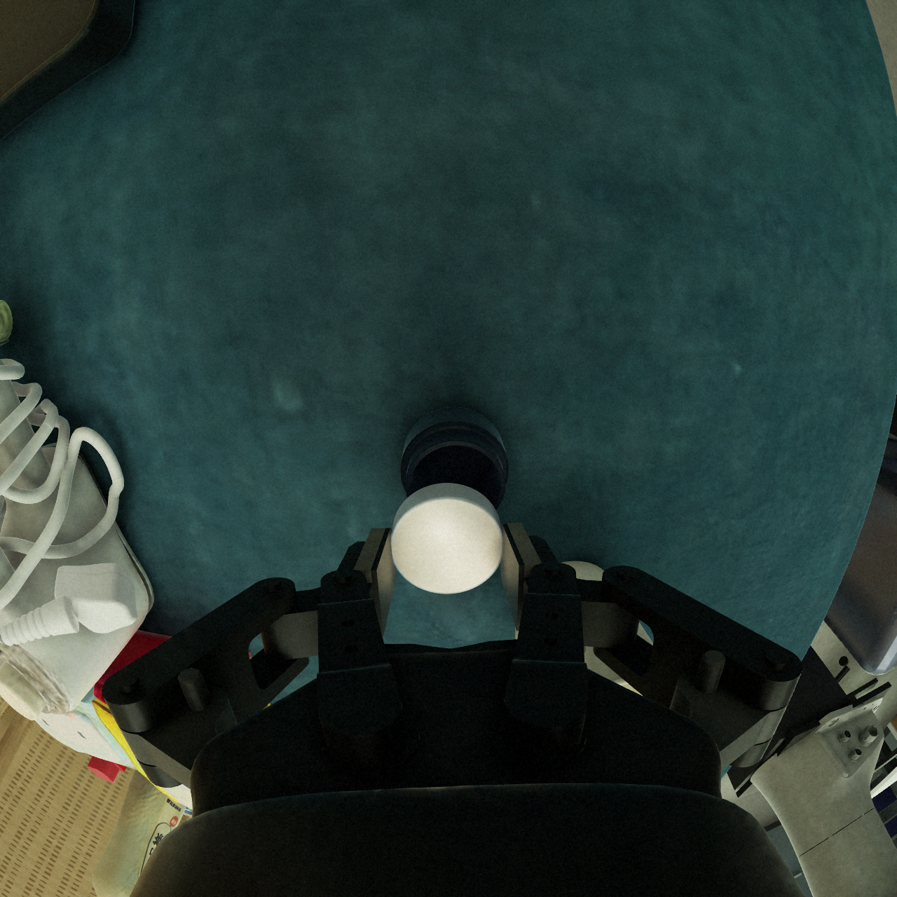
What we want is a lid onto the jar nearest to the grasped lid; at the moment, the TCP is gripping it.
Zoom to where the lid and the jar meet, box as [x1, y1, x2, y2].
[300, 340, 600, 640]
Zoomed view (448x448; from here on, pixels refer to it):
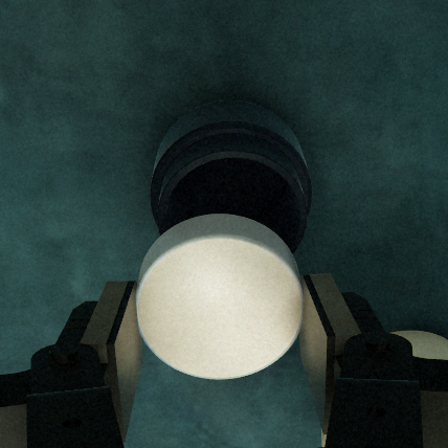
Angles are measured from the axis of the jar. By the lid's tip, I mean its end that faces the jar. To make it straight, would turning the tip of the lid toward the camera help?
Yes
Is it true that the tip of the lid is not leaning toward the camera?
Yes
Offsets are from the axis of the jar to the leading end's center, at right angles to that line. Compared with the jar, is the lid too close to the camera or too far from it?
Too far
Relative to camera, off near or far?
Far
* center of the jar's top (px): [232, 220]
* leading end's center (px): [219, 287]
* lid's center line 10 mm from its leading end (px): [219, 308]
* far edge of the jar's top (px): [233, 283]
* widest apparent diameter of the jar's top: 151 px
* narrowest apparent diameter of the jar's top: 132 px
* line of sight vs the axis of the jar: 28 degrees
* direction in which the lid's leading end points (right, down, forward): [-0.02, -0.32, 0.95]
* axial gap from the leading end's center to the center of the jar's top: 2.5 mm
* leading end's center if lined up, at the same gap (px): [232, 225]
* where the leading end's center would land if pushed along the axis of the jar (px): [219, 281]
